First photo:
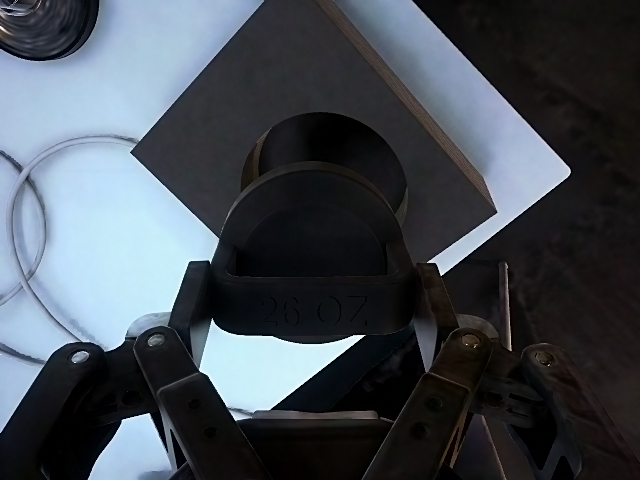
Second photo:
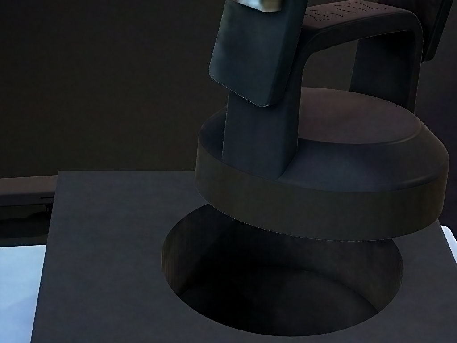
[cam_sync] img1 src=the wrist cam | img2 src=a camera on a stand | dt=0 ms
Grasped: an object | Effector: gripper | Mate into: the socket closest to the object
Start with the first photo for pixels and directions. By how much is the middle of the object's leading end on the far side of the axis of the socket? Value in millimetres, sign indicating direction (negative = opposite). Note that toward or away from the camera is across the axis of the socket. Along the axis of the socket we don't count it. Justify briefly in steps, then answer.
The first photo: leading end at [311, 248], socket at [322, 197]
The second photo: leading end at [317, 190], socket at [281, 257]
Let g be the gap along the axis, d the offset away from the first photo's camera, and s the offset to the right in the first photo
s ≈ 4.0 mm
In the first photo it looks 22.0 mm out along the axis: 0.38 g + 0.93 d - 0.02 s = 22.0
In the second photo it looks 21.3 mm out along the axis: 0.81 g - 0.48 d + 0.33 s = 21.3
Solving: g = 31.2 mm, d = 11.0 mm
So: +11.0
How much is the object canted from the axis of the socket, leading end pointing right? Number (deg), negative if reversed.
-8
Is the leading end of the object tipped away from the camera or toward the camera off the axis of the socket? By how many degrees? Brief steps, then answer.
Leading end at [311, 248]
50 mm back along its center line: [312, 302]
If it were straight, that would be at [287, 312]
The difference has a component of 16.8 px toward the camera
At about 2.46 px/mm, that's 16.8 / 2.46 = 6.8 mm
Its back end leans asin(6.8 / 50) = 8° that way, so its leading end points away from the camera
So: away, 8°
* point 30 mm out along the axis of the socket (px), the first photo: [312, 222]
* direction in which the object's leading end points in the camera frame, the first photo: [-0.02, -0.35, 0.94]
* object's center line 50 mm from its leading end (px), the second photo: [336, 30]
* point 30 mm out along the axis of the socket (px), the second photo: [287, 179]
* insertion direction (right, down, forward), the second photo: [-0.03, 0.85, 0.52]
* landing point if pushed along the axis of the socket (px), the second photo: [310, 271]
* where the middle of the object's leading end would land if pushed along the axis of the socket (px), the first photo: [322, 220]
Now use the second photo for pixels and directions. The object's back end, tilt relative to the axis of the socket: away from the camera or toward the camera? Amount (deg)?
away, 11°
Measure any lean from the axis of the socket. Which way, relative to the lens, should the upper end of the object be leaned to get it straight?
Toward the lens
